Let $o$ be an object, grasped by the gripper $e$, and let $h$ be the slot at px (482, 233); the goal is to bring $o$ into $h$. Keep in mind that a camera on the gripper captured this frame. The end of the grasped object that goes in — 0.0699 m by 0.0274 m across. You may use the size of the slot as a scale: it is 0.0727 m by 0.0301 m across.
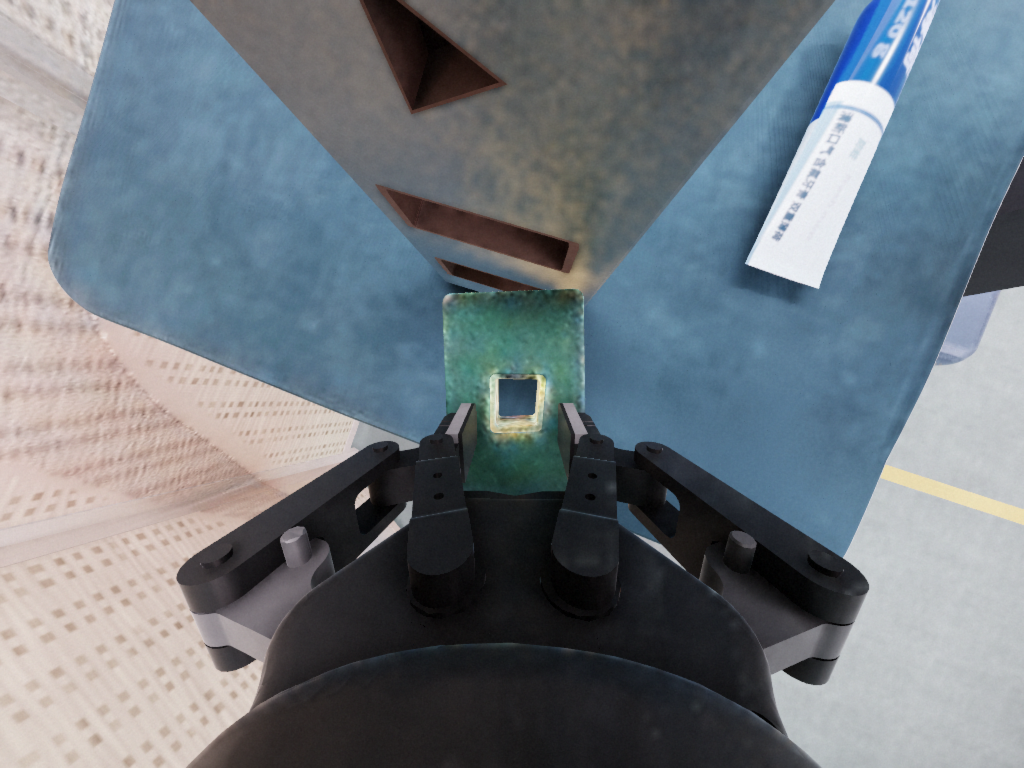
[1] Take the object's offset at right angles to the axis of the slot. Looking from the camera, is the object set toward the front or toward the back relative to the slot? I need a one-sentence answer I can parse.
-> It is set toward the back.
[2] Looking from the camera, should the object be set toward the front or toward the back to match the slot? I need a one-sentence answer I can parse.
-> It should be set toward the front.
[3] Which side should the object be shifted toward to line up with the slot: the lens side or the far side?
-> the lens side
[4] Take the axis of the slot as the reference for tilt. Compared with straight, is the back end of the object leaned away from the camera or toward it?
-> Away from the camera
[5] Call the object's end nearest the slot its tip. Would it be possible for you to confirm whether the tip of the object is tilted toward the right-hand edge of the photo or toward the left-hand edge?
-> It is tilted toward the left-hand edge.
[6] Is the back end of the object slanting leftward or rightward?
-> It slants rightward.
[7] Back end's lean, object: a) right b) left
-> a
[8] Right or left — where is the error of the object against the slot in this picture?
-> Right
